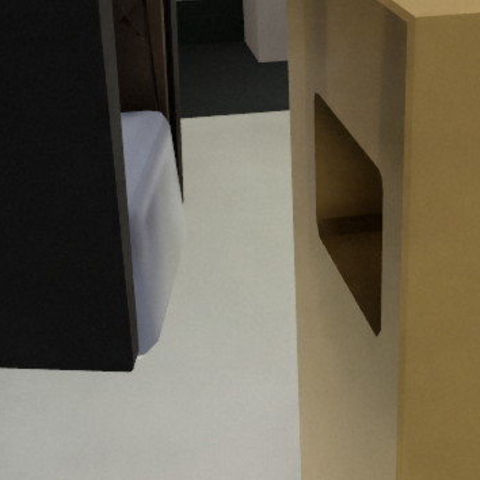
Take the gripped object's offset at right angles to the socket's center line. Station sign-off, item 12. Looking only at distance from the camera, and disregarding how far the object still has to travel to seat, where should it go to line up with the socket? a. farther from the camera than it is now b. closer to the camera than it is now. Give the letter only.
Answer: a

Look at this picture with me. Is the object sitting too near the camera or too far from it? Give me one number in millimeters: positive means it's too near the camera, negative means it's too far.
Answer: +4 mm

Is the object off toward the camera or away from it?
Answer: toward

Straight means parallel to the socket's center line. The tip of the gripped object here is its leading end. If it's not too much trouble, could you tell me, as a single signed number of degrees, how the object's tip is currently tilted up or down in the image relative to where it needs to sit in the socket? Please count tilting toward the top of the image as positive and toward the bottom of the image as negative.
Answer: -2°

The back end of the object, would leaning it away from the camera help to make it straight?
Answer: No

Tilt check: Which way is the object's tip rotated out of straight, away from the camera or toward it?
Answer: The tip is rotated 14° toward the camera.

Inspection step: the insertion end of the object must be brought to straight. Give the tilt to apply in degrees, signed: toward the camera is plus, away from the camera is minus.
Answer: -14°
